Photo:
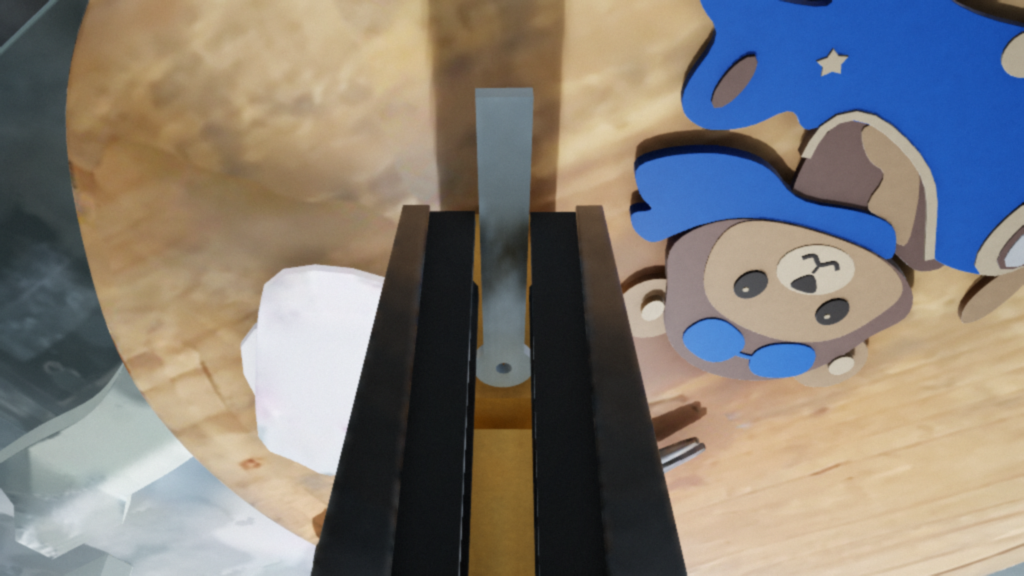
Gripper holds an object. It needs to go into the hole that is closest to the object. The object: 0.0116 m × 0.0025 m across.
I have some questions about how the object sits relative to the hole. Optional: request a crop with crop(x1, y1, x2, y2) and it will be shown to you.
crop(370, 150, 660, 440)
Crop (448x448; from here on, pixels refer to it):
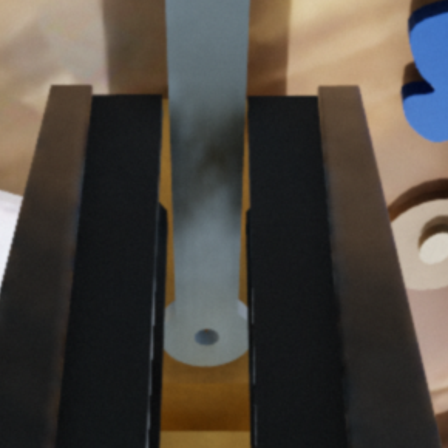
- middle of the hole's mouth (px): (204, 407)
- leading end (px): (206, 358)
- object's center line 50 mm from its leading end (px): (207, 48)
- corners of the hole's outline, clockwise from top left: (140, 383), (268, 383), (269, 431), (137, 431)
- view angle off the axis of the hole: 39°
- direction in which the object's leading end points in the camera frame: [-0.01, 0.71, 0.70]
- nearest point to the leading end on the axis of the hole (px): (204, 370)
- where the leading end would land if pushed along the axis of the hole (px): (206, 395)

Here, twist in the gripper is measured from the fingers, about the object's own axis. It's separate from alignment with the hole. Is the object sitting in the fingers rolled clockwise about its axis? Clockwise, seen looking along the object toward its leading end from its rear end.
no

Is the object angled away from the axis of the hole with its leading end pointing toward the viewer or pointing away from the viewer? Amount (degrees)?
away, 1°

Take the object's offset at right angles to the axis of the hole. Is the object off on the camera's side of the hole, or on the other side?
the other side
